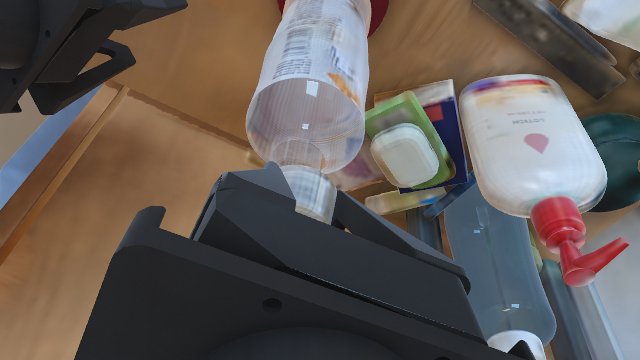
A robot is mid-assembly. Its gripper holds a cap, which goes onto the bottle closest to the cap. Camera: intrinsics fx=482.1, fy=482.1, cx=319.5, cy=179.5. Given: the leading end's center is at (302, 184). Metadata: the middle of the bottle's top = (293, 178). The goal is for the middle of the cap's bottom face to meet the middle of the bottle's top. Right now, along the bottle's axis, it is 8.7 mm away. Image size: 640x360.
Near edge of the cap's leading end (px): (306, 164)
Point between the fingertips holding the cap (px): (300, 189)
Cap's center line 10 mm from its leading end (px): (298, 203)
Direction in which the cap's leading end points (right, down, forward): [0.16, -0.80, 0.58]
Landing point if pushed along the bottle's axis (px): (305, 170)
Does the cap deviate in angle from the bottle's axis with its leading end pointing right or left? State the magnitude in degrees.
2° right
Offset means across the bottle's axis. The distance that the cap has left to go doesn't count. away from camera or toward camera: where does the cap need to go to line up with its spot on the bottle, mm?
away from camera, 5.9 mm
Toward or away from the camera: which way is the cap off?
Toward the camera
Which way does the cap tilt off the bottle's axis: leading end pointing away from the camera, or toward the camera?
Toward
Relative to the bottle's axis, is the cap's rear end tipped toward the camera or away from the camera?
Away
